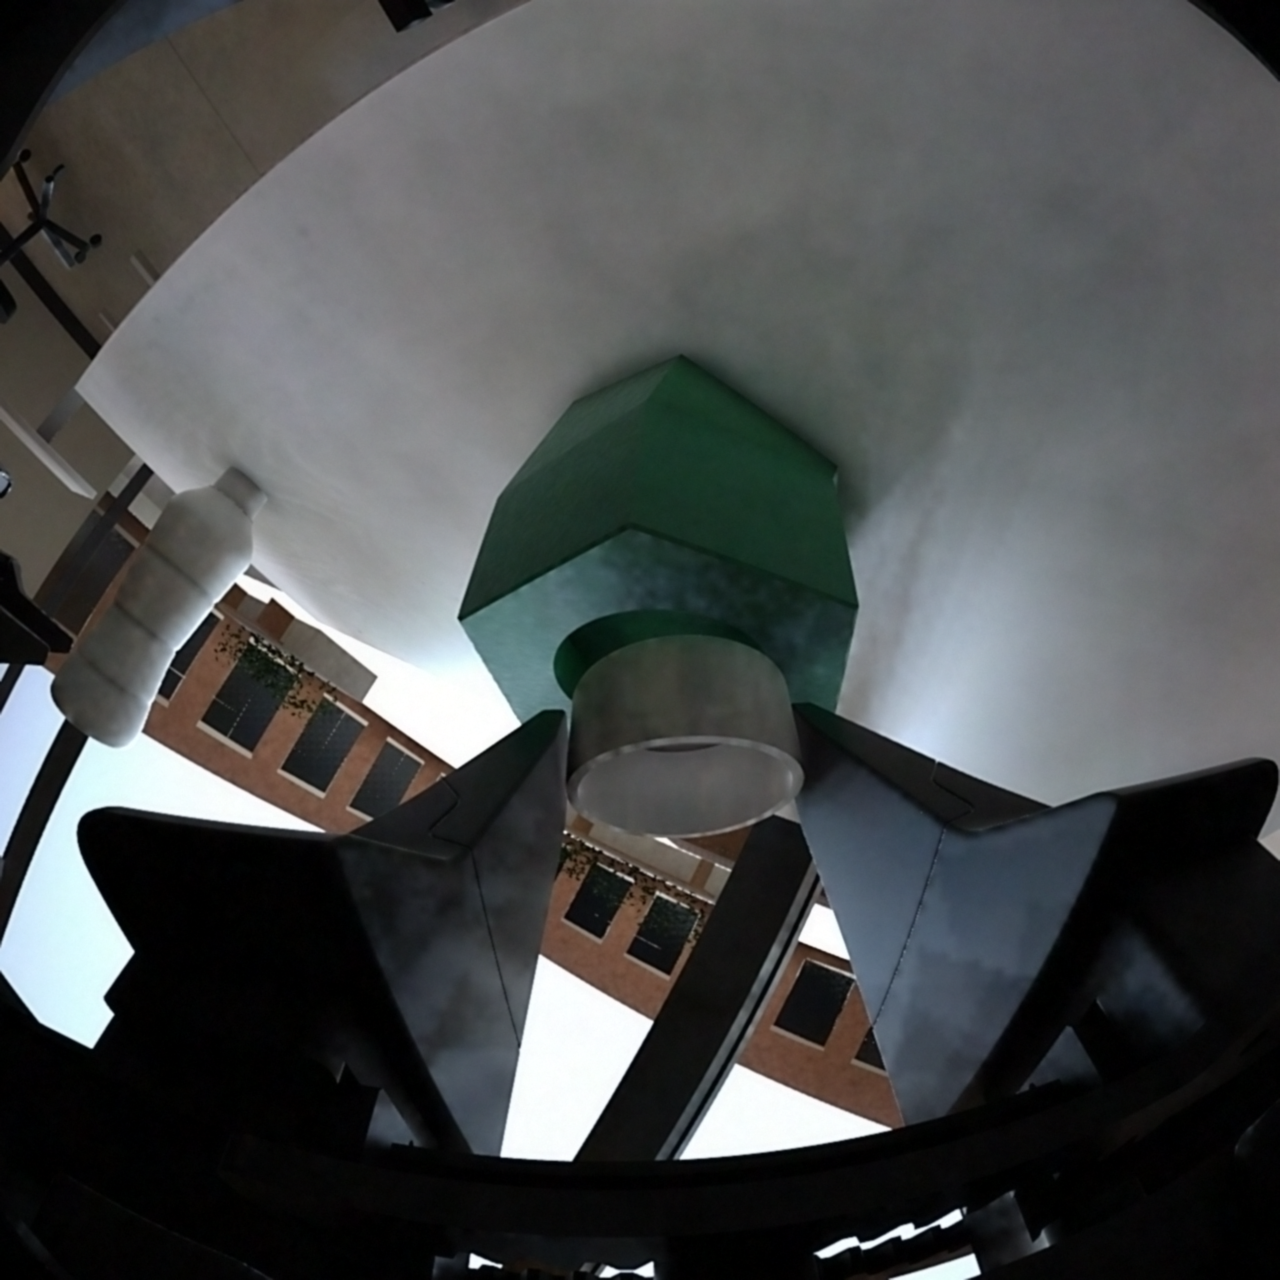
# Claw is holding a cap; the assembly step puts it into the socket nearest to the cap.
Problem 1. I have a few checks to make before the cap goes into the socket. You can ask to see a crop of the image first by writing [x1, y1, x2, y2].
[450, 470, 860, 880]
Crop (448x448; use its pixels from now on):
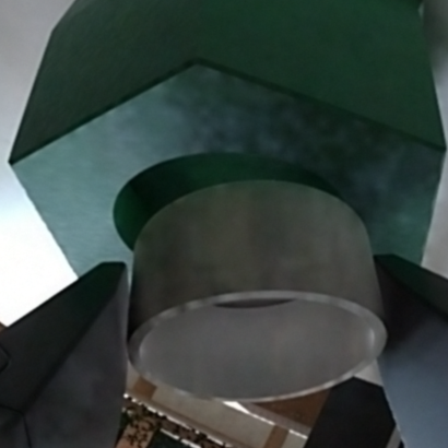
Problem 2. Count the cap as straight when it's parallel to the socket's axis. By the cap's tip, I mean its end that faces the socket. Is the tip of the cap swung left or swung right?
It's swung left.
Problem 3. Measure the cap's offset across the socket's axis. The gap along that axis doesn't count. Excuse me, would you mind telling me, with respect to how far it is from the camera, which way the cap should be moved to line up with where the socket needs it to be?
Farther from the camera
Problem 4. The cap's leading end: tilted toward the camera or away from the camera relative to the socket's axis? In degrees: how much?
away, 2.2°
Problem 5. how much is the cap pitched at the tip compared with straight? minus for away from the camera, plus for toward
-2.2°
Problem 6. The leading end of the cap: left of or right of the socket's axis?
right
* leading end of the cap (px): (251, 247)
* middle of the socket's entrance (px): (232, 229)
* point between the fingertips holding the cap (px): (237, 290)
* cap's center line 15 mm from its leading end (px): (256, 330)
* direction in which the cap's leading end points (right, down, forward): [-0.01, -0.78, 0.62]
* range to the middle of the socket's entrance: 11.3 cm
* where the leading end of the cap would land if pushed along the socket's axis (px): (252, 227)
